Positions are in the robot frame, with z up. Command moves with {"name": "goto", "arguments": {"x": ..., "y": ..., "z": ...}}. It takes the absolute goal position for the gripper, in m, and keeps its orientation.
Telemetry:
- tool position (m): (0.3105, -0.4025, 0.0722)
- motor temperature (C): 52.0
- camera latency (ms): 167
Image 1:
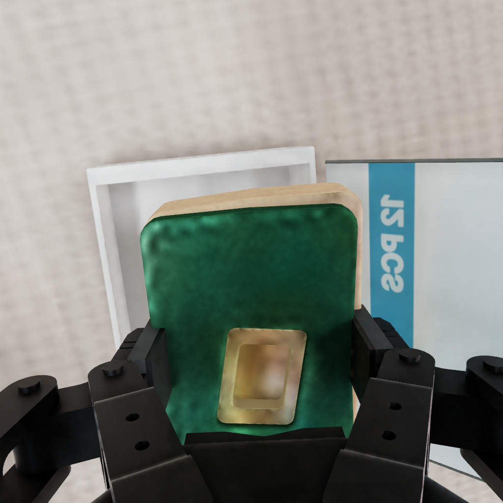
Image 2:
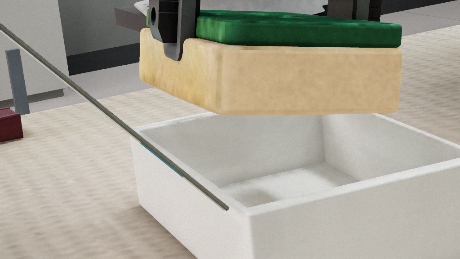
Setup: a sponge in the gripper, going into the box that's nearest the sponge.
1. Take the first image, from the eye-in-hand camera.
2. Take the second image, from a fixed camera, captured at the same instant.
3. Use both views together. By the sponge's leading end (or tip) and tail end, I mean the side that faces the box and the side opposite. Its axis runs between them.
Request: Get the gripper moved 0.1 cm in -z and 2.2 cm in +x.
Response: {"name": "goto", "arguments": {"x": 0.3325, "y": -0.4025, "z": 0.0712}}
